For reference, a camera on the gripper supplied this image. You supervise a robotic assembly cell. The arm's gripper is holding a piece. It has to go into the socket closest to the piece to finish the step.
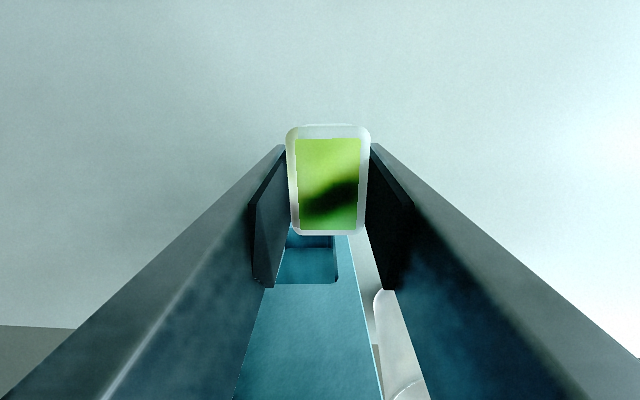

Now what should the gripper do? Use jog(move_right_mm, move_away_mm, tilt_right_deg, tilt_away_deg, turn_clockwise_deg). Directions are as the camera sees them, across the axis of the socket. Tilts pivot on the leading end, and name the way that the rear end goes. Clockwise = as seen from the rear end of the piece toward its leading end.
jog(-14.0, -4.7, 0, 1, -1)
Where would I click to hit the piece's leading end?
(327, 208)
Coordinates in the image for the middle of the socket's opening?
(303, 241)
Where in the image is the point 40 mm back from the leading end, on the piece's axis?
(327, 132)
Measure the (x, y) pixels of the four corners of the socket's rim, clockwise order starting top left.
(282, 216), (332, 216), (339, 283), (252, 284)
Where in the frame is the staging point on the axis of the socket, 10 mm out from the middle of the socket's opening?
(302, 225)
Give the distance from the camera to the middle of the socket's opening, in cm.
11.5 cm
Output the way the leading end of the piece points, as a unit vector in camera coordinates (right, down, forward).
[0.02, 0.93, 0.37]
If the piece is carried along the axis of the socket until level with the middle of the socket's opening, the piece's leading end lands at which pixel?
(327, 235)
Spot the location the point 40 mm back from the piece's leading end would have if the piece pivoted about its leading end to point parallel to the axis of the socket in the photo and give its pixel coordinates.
(326, 132)
